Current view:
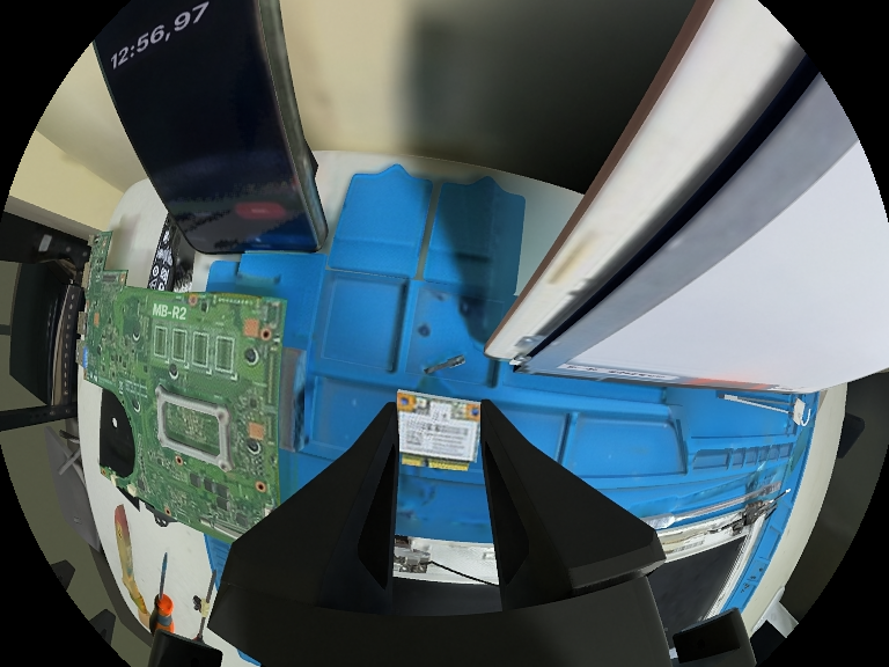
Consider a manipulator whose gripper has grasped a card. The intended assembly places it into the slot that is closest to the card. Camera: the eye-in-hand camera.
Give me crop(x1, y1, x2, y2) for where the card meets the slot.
crop(270, 170, 710, 610)
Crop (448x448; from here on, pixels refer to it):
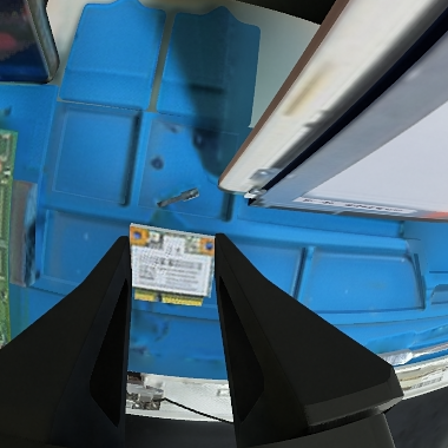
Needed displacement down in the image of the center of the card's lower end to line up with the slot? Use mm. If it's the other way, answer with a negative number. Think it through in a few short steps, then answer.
Leading end at (171, 265), slot at (171, 268)
Gap along the axis ≈ 9.2 mm
Pushed straight in, it lands at (171, 259)
Its miss has a component of 9.0 px up in the image
Scale that way ≈ 2.39 px/mm
Offset = 9.0 / 2.39 = 3.8 mm
=> 3.8
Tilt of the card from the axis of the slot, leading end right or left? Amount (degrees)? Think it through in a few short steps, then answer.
Leading end at (171, 265)
10 mm back along its center line: (171, 277)
If it were straight, that would be at (170, 272)
The difference has a component of 0.2 px right
At about 2.94 px/mm, that's 0.2 / 2.94 = 0.1 mm
Its tail end leans asin(0.1 / 10) = 1° that way, so its leading end points left
=> 1° left
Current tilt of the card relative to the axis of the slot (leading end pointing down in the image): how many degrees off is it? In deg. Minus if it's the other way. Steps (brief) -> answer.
Leading end at (171, 265)
10 mm back along its center line: (171, 277)
If it were straight, that would be at (170, 272)
The difference has a component of 4.8 px down in the image
At about 2.77 px/mm, that's 4.8 / 2.77 = 1.7 mm
Its tail end leans asin(1.7 / 10) = 10° that way, so its leading end points up in the image
=> -10
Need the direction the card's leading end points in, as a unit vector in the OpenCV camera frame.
[-0.02, -0.13, 0.99]
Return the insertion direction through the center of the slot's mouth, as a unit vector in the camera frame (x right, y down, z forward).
[-0.01, 0.05, 1.00]
